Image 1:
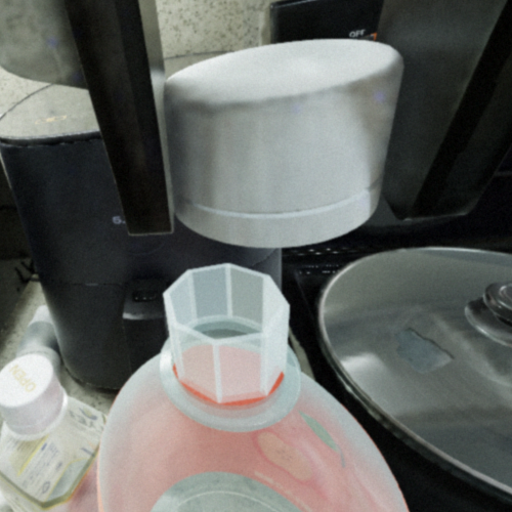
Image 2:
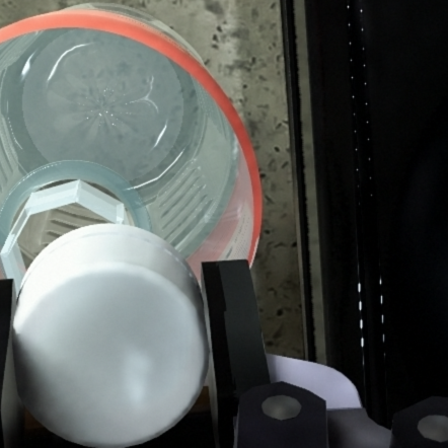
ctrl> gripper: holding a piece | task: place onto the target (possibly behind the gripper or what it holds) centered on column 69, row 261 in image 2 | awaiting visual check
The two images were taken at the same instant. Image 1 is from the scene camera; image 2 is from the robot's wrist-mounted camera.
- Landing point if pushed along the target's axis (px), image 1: (263, 308)
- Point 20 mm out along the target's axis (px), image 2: (64, 288)
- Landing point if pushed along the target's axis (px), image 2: (111, 276)
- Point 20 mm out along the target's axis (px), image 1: (217, 217)
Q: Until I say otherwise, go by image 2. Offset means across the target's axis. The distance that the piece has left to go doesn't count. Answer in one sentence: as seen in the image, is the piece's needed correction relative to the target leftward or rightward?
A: Its needed correction is leftward.
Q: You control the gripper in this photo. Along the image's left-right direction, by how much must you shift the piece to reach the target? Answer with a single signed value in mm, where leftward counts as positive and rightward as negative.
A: +7.9 mm
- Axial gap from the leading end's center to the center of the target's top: 25.9 mm
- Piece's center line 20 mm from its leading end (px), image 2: (106, 357)
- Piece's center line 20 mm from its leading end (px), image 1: (265, 67)
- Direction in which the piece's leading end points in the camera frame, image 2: [0.03, -0.21, 0.98]
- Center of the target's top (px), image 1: (222, 298)
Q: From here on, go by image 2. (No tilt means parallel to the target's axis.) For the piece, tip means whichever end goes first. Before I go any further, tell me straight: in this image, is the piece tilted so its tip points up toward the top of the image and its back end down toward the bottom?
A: Yes
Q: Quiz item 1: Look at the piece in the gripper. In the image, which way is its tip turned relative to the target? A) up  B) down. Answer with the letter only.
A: A
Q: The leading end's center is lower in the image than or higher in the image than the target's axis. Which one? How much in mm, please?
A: Lower, 2.7 mm
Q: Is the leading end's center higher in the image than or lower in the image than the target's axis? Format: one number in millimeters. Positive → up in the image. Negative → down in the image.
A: -2.7
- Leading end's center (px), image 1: (265, 192)
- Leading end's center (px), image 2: (110, 312)
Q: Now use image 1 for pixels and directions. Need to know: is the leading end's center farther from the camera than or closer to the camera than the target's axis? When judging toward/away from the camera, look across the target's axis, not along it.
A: Closer
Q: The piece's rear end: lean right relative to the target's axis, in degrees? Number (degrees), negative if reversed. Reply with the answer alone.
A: -1
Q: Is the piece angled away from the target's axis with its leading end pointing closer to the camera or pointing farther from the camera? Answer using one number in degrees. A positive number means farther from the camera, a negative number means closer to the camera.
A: 4
